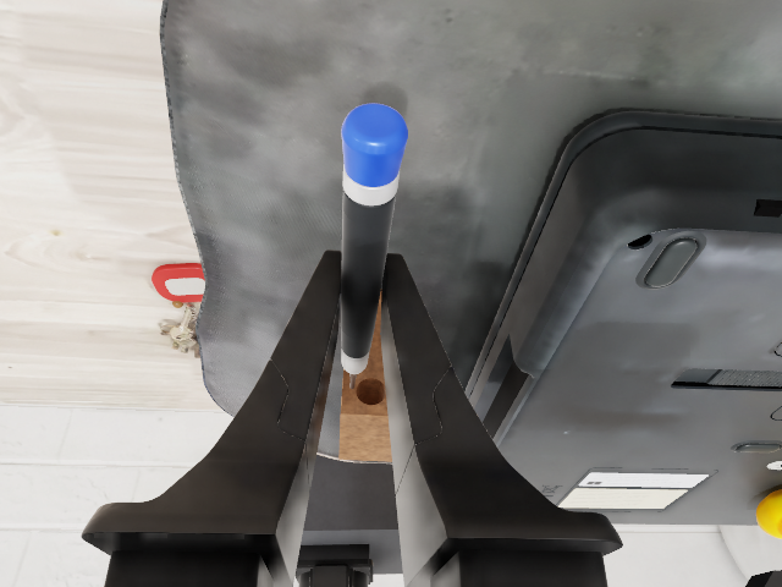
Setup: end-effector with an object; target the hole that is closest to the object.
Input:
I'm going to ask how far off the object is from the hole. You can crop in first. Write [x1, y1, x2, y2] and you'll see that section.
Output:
[280, 300, 410, 430]
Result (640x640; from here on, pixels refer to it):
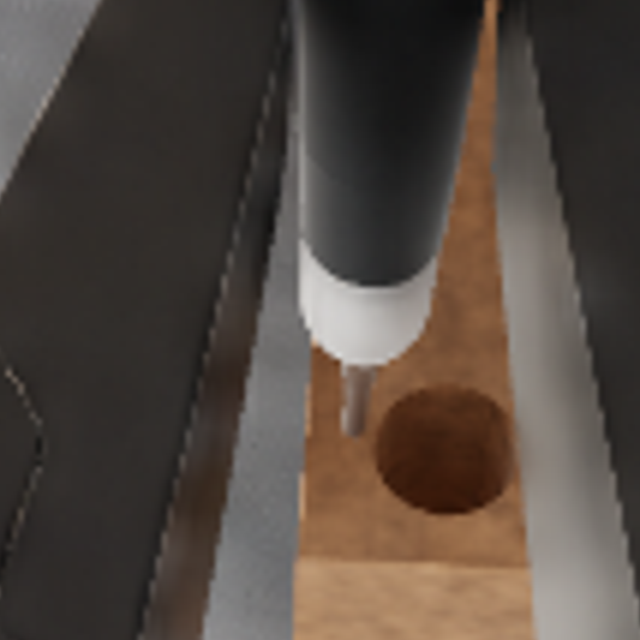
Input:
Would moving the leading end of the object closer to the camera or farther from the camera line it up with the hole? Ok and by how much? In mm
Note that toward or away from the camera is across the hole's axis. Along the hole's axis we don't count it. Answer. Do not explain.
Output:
0.4 mm farther
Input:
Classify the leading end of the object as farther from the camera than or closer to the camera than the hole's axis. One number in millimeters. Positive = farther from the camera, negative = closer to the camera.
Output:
-0.4
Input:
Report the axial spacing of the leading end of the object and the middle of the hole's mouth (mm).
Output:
1.1
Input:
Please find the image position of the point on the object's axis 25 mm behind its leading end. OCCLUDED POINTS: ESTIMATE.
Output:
(369, 264)
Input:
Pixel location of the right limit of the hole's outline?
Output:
(520, 455)
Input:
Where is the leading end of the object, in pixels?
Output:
(353, 439)
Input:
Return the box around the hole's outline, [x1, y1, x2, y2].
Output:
[373, 384, 520, 515]
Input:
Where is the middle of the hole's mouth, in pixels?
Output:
(447, 449)
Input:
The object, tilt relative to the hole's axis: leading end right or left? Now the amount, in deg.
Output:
0.8 degrees left
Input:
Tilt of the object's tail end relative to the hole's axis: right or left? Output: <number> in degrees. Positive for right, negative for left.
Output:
0.8
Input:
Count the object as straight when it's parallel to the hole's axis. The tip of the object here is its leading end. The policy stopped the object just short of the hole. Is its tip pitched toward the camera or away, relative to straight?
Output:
Its tip is pitched away from the camera.
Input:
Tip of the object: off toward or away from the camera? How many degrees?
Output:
Away, 3.8°
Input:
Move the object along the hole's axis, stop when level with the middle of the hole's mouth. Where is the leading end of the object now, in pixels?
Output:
(353, 447)
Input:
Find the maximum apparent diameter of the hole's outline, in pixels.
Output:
147
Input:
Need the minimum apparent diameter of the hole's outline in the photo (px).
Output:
130
